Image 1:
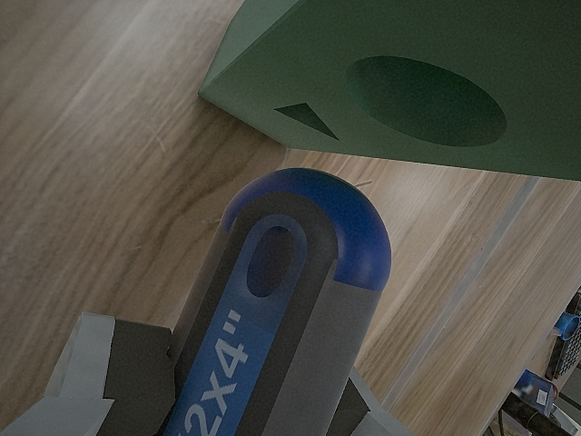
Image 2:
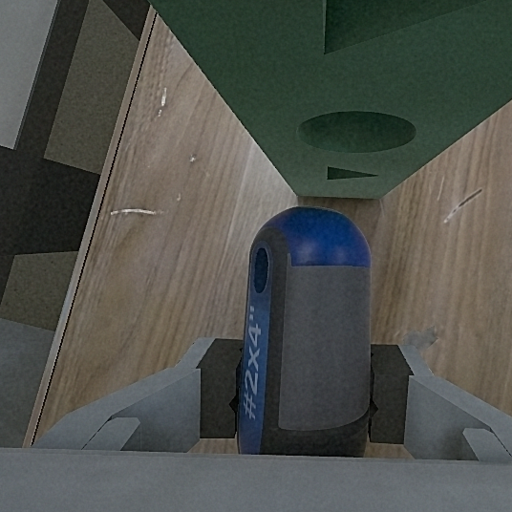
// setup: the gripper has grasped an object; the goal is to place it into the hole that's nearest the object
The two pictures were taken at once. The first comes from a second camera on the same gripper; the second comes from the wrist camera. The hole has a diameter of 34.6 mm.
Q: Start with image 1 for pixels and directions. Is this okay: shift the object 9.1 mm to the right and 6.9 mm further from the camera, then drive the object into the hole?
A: Not yet. Swing the object's rear end 4.2° to the left and 5.1° further from the camera, pivoting on its leading end. Then make that move, and slide it straight in.
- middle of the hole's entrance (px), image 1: (416, 108)
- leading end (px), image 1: (330, 179)
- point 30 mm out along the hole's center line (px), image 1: (353, 233)
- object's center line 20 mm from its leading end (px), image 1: (292, 272)
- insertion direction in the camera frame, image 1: [0.44, -0.90, -0.05]
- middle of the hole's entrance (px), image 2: (355, 136)
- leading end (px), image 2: (312, 209)
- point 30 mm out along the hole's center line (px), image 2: (351, 237)
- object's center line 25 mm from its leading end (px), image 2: (309, 298)
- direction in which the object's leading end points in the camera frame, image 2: [0.04, -0.98, 0.18]
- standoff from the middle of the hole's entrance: 22.3 mm
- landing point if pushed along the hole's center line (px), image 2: (316, 134)
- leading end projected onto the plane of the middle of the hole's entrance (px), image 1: (381, 77)
